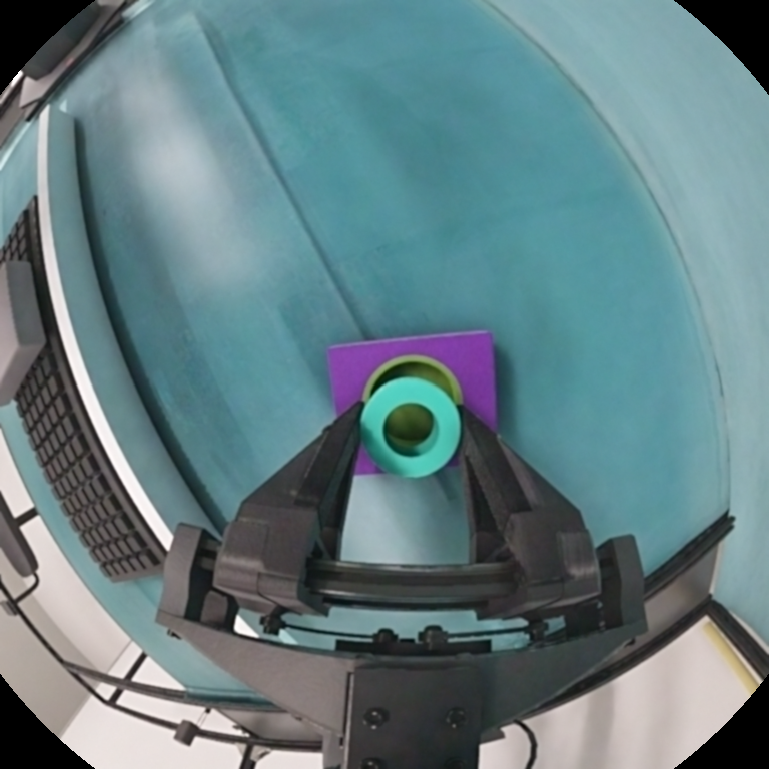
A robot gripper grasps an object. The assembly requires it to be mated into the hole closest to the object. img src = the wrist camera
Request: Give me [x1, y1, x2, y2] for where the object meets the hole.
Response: [310, 290, 500, 480]
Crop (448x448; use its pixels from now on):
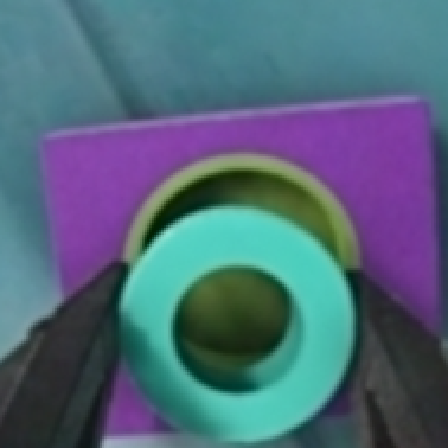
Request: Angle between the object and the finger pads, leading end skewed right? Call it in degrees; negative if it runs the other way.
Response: 0
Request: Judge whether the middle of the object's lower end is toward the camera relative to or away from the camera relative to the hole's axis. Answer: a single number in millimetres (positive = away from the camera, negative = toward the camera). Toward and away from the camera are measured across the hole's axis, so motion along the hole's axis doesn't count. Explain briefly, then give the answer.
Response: Leading end at (233, 312), hole at (242, 273)
Gap along the axis ≈ 6.1 mm
Pushed straight in, it lands at (232, 304)
Its miss has a component of 28.9 px away from the camera
Scale that way ≈ 4.6 px/mm
Offset = 28.9 / 4.6 = 6.3 mm
Answer: 6.3
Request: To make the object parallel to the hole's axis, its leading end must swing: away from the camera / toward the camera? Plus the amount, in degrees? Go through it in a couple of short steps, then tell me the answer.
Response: If it were straight, the object would be seen about 17° from end-on
It's seen about 10° from end-on
Its tail end leans 17 - 10 = 7° toward the camera, so its leading end points away from the camera
Answer: toward, 7°
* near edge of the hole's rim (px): (228, 168)
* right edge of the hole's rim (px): (346, 259)
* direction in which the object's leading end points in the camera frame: [0.04, -0.06, 1.00]
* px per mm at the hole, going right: 4.8
